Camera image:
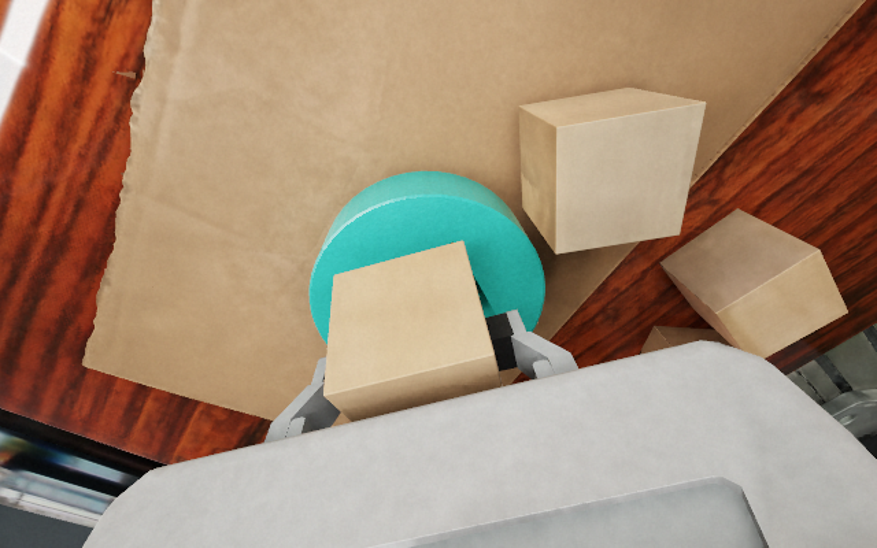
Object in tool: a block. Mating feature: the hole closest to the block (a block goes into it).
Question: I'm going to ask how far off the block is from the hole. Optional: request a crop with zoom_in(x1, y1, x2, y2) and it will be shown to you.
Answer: zoom_in(210, 80, 630, 500)
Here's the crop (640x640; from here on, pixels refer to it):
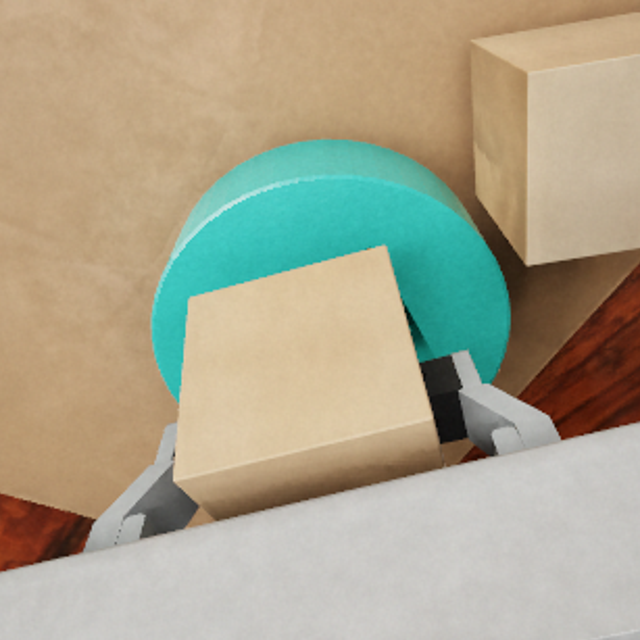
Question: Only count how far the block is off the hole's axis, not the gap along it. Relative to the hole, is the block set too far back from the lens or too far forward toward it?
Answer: Too far forward toward the lens, 21 mm.
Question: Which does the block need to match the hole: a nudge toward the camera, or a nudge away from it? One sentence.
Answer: It needs a nudge away from the camera.
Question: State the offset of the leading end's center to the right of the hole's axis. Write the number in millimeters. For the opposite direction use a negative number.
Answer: -7
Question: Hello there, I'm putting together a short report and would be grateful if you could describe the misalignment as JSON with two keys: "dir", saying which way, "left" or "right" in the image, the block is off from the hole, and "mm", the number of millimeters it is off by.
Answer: {"dir": "left", "mm": 7}
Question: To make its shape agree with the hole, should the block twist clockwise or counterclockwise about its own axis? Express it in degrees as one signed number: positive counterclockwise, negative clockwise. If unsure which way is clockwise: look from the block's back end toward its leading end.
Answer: +13
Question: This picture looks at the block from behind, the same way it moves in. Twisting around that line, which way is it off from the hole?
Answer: Clockwise.
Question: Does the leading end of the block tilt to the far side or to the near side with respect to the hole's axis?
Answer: Near side
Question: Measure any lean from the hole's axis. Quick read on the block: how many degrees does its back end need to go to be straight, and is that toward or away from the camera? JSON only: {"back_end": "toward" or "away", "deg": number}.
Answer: {"back_end": "toward", "deg": 15}
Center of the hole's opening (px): (334, 346)
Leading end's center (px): (313, 331)
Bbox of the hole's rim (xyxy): [218, 246, 441, 428]
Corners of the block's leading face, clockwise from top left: (188, 296), (386, 243), (415, 359), (256, 399)
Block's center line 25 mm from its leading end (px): (320, 394)
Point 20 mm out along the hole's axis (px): (336, 380)
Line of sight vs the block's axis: 50 degrees
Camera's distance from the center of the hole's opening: 21.7 cm
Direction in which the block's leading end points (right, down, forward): [-0.13, -0.71, 0.69]
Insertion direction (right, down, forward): [-0.06, -0.52, 0.85]
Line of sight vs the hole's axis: 36 degrees
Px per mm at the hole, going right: 2.7
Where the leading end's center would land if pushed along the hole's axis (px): (312, 300)
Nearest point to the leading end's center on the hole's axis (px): (336, 379)
